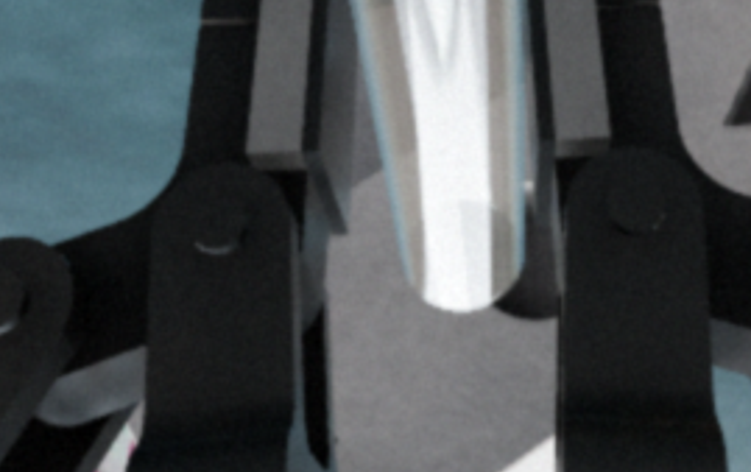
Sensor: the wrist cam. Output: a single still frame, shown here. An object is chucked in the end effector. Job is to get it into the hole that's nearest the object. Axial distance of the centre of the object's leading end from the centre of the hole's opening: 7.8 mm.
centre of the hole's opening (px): (535, 248)
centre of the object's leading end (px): (463, 253)
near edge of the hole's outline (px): (551, 318)
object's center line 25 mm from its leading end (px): (455, 178)
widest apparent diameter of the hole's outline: 141 px
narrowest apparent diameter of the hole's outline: 138 px
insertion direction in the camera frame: [0.06, 0.50, 0.87]
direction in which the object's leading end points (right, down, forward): [0.02, 0.61, 0.79]
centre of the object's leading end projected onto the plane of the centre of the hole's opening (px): (467, 266)

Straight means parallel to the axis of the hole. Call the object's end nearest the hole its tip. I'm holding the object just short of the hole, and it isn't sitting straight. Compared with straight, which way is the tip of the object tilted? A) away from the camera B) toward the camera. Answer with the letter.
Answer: B

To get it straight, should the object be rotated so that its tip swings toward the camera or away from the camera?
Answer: Away from the camera

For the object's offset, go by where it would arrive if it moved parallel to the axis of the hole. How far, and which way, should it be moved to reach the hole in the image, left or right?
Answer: 11.9 mm right

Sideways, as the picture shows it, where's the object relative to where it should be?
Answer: Too far left

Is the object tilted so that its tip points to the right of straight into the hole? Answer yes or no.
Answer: no

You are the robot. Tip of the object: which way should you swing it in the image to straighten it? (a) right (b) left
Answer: a
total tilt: 8°
